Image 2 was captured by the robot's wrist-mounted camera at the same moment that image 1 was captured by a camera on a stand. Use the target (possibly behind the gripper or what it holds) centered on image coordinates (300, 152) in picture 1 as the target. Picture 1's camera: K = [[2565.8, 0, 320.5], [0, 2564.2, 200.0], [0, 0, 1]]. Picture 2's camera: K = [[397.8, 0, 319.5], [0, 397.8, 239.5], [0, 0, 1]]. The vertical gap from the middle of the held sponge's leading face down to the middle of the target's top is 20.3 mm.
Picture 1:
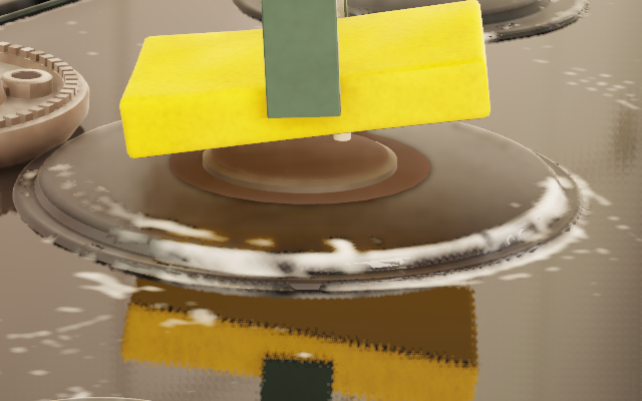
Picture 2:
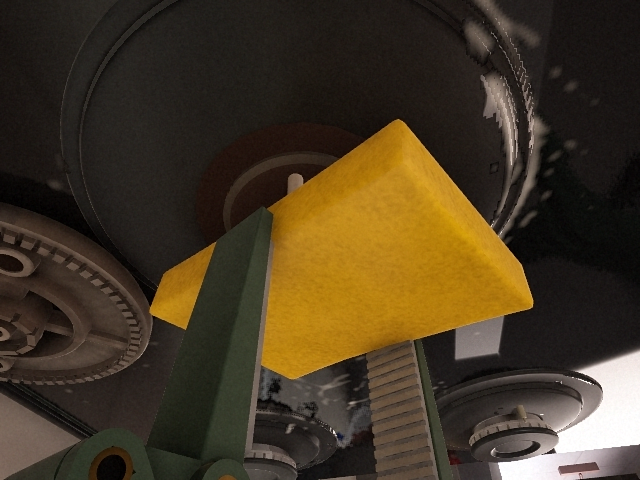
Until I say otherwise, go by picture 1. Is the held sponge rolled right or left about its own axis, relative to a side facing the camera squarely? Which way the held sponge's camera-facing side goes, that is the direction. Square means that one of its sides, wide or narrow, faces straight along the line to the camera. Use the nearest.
left
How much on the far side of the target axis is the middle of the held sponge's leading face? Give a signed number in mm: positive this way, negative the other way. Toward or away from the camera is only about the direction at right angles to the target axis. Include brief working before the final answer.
Picture 1: leading end at [313, 104], target at [300, 152]
Picture 2: leading end at [330, 267], target at [302, 225]
Let g be the gap along the axis, d the offset away from picture 1's camera, and s the offset to the right in picture 1
s ≈ 4.3 mm
In picture 1 it looks 16.2 mm out along the axis: 0.96 g + 0.29 d = 16.2
In picture 2 it looks 16.8 mm out along the axis: 0.66 g - 0.53 d - 0.54 s = 16.8
Solving: g = 20.2 mm, d = -10.9 mm
Final answer: -10.9
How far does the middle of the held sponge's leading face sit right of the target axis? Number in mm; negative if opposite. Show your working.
Leading end at [313, 104], target at [300, 152]
Gap along the axis ≈ 20.3 mm
Pushed straight on, it lands at [312, 162]
Its miss has a component of 12.5 px right
Scale that way ≈ 2.94 px/mm
Offset = 12.5 / 2.94 = 4.3 mm
Final answer: 4.3
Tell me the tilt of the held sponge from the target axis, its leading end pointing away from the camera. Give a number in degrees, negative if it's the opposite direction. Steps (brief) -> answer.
Leading end at [313, 104]
10 mm back along its center line: [309, 76]
If it were straight, that would be at [314, 76]
The difference has a component of 0.0 px towards the camera
At about 0.79 px/mm, that's 0.0 / 0.79 = 0.0 mm
Its tail end leans asin(0.0 / 10) = 0° that way
Final answer: 0
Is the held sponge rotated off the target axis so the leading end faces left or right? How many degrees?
right, 9 degrees
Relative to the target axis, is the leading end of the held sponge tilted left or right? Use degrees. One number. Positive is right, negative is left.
9
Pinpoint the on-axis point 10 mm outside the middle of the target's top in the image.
[300, 124]
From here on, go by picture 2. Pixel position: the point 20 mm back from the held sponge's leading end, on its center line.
[327, 311]
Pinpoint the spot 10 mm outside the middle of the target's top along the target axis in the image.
[303, 241]
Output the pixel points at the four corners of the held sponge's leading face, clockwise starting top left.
[163, 271], [399, 114], [521, 262], [296, 342]
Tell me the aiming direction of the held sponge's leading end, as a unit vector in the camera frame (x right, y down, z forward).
[0.07, -0.76, 0.65]
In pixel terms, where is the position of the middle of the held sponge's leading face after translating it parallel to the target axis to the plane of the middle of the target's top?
[327, 232]
